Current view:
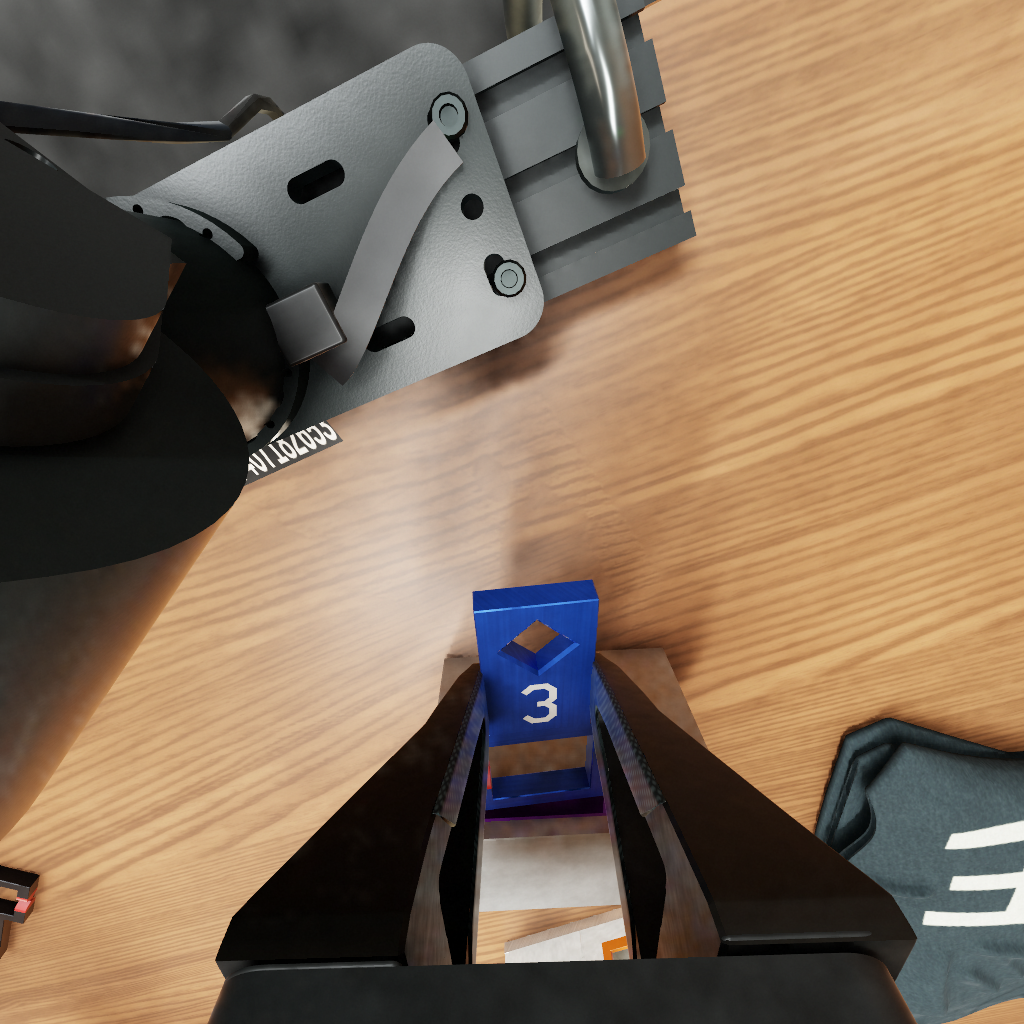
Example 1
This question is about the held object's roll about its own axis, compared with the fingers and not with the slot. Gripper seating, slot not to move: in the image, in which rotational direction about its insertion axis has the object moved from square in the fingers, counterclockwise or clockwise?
Counterclockwise

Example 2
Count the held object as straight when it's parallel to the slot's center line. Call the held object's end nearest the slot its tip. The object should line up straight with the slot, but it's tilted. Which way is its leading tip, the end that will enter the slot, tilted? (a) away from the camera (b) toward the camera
a

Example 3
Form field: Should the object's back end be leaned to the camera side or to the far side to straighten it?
The back end should be leaned 10° to the far side.

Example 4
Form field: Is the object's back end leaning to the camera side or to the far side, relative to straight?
The back end leans 10° to the camera side.

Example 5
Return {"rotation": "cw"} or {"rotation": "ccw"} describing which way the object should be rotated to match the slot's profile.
{"rotation": "cw"}
